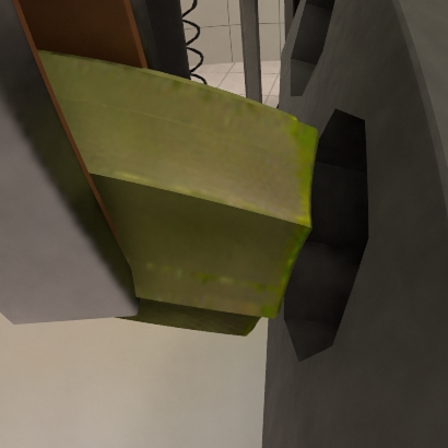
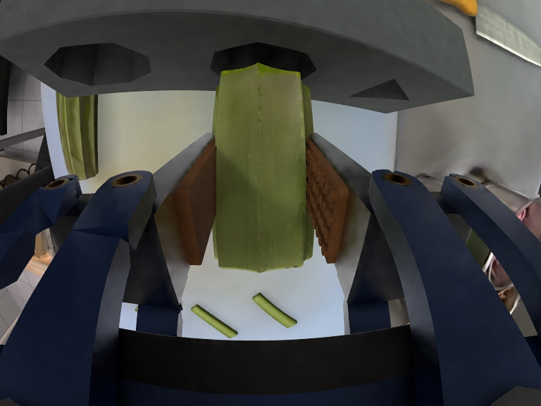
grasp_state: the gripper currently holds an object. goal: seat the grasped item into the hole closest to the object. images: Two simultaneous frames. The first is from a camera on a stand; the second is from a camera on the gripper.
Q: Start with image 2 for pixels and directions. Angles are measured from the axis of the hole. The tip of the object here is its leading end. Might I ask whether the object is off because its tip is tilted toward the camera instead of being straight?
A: No

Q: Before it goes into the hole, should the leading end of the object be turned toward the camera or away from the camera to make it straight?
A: toward
